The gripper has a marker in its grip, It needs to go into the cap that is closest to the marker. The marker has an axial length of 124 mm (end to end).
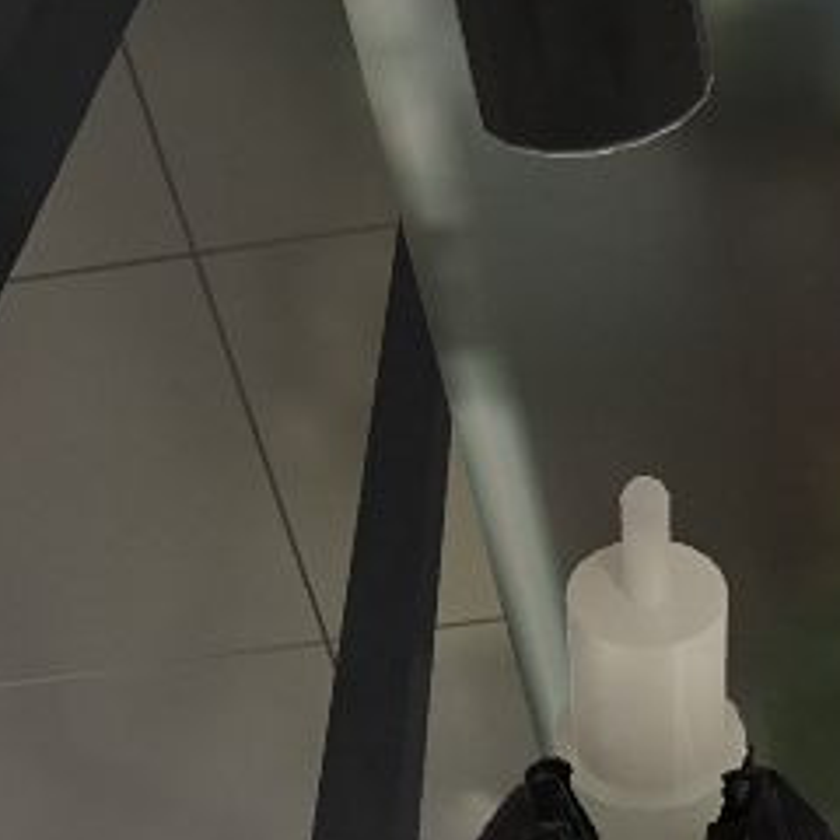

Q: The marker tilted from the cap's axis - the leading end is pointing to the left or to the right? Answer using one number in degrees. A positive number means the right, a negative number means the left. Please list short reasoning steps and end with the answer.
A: Leading end at [644, 481]
20 mm back along its center line: [650, 788]
If it were straight, that would be at [703, 784]
The difference has a component of 53.0 px to the left
At about 19.76 px/mm, that's 53.0 / 19.76 = 2.7 mm
Its back end leans asin(2.7 / 20) = 8° that way, so its leading end points to the right
Final answer: 8

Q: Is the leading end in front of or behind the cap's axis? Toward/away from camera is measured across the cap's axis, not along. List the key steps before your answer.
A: Leading end at [644, 481], cap at [595, 101]
Gap along the axis ≈ 13.8 mm
Pushed straight in, it lands at [593, 213]
Its miss has a component of 108.6 px toward the viewer
Scale that way ≈ 11.47 px/mm
Offset = 108.6 / 11.47 = 9.5 mm
Final answer: In front

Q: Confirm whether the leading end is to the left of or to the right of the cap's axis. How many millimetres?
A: 1.0 mm left
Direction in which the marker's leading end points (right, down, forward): [-0.01, -0.80, -0.60]
